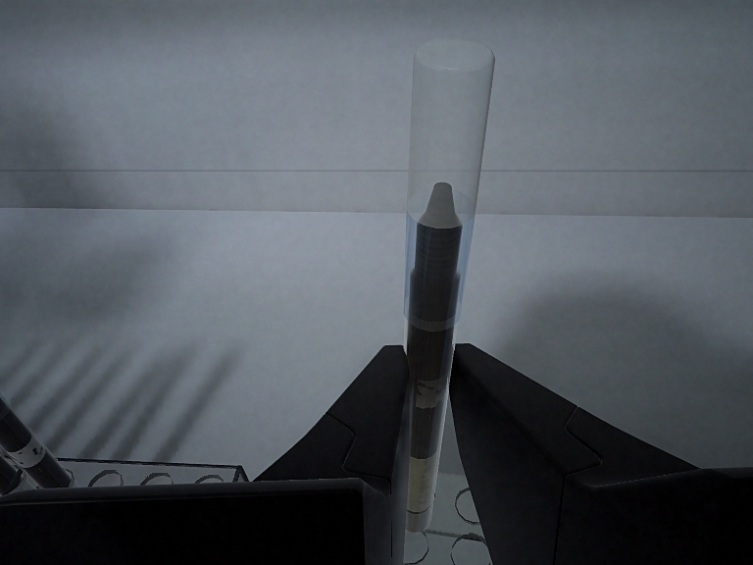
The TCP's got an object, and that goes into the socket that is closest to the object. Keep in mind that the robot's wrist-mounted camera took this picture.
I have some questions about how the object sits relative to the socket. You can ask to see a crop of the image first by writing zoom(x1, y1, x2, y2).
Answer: zoom(350, 405, 510, 565)
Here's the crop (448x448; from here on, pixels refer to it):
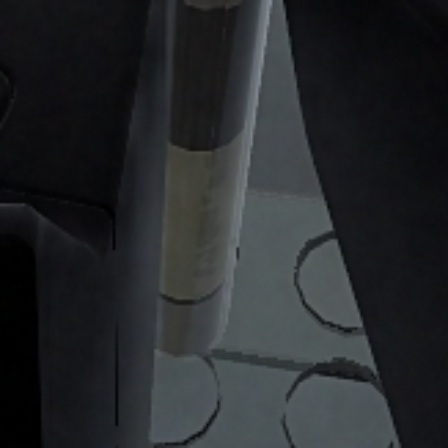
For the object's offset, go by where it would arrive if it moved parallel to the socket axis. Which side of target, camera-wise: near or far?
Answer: Near.
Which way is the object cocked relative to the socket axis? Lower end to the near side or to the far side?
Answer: Far side
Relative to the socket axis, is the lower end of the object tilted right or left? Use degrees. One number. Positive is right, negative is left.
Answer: -5
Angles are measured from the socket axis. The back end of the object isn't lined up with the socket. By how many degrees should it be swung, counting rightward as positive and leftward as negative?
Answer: -5°
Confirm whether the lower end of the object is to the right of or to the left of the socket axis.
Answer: Right
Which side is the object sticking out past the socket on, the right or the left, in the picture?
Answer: right
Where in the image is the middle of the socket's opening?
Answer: (165, 388)
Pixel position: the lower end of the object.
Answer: (180, 314)
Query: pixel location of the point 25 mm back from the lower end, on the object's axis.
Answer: (190, 196)
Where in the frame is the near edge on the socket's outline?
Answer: (172, 444)
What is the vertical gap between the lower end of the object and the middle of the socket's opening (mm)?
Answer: 18.3
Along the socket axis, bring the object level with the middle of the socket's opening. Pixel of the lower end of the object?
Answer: (189, 391)
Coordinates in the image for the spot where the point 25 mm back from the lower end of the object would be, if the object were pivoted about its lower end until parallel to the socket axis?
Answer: (164, 187)
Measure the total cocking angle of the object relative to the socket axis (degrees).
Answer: 6
